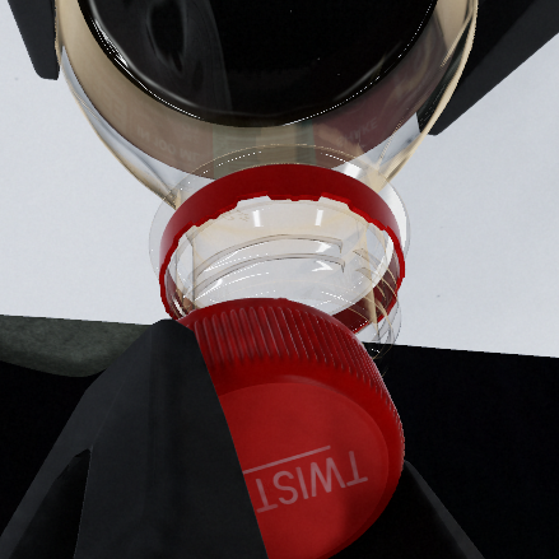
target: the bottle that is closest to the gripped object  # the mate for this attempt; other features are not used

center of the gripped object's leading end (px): (247, 414)
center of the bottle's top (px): (286, 361)
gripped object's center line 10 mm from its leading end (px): (263, 471)
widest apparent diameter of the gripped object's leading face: 267 px
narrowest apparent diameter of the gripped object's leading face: 213 px
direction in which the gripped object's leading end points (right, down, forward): [-0.16, -0.61, 0.78]
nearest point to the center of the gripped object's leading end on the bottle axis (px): (290, 411)
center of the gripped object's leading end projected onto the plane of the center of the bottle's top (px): (245, 363)
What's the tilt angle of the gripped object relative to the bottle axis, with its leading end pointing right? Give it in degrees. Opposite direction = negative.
-9
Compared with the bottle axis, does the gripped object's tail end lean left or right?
right
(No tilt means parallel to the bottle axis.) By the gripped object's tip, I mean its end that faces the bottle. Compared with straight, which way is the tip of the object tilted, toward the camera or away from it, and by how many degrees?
Away from the camera, 22°
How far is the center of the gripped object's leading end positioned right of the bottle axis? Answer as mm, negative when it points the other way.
-4.8
